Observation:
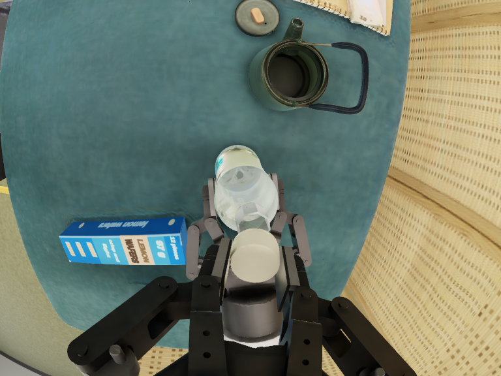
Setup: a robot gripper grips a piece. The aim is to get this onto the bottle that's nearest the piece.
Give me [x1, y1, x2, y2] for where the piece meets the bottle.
[200, 190, 300, 290]
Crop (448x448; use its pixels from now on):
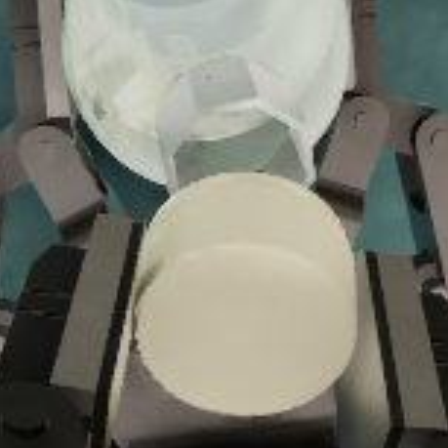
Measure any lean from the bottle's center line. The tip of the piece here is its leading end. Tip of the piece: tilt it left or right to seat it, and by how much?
Left by 9°
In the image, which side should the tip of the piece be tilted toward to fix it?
Left
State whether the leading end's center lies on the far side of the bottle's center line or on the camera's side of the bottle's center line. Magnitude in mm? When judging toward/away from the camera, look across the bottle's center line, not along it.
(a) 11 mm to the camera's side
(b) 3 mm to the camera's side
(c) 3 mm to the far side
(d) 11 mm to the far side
c
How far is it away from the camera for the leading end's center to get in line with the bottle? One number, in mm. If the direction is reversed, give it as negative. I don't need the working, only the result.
-3
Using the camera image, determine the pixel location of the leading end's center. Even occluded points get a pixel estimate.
[246, 257]
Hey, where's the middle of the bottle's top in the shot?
[239, 168]
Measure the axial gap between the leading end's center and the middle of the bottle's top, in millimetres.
19
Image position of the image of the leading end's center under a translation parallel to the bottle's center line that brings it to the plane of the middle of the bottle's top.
[229, 190]
